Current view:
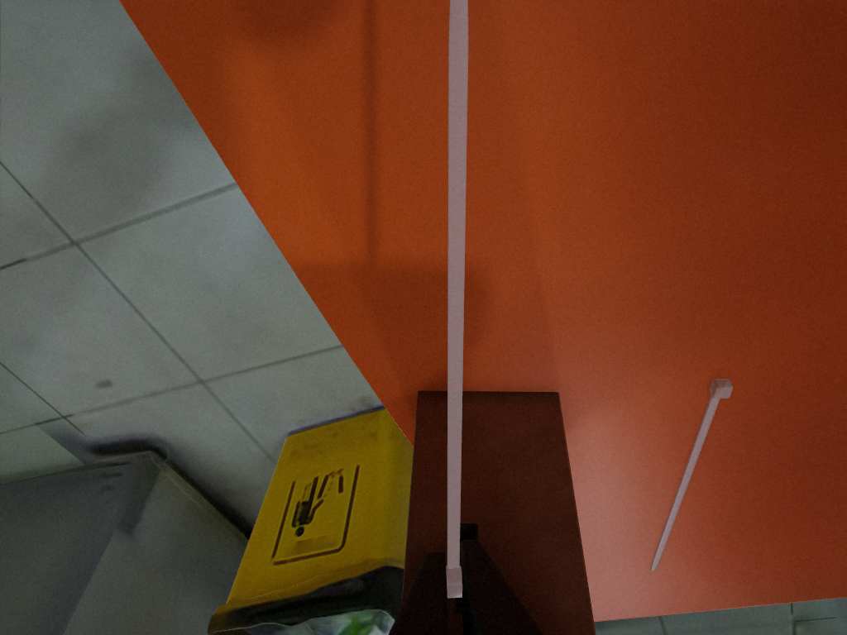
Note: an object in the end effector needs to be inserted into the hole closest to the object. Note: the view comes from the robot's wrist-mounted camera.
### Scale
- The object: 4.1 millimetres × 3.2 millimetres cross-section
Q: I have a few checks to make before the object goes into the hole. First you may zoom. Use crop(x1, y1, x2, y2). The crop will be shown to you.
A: crop(280, 395, 520, 635)
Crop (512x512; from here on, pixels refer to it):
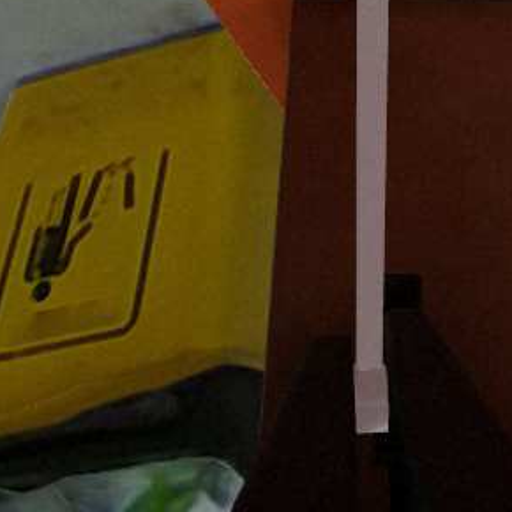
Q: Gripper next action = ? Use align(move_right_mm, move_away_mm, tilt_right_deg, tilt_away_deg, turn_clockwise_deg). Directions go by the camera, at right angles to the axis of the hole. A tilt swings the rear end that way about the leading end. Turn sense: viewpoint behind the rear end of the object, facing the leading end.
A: align(2.3, 3.0, -1, -12, 5)
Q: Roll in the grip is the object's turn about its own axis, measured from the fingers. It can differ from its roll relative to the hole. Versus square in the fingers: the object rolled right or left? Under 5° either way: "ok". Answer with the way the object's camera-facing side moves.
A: ok
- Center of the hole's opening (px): [396, 444]
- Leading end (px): [369, 420]
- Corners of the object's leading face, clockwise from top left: [343, 404], [392, 402], [396, 436], [345, 438]
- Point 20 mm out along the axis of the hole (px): [396, 333]
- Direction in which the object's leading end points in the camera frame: [0.02, 0.87, 0.49]
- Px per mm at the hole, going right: 11.2
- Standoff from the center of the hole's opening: 11.3 mm
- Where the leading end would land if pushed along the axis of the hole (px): [370, 478]
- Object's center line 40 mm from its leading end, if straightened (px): [362, 128]
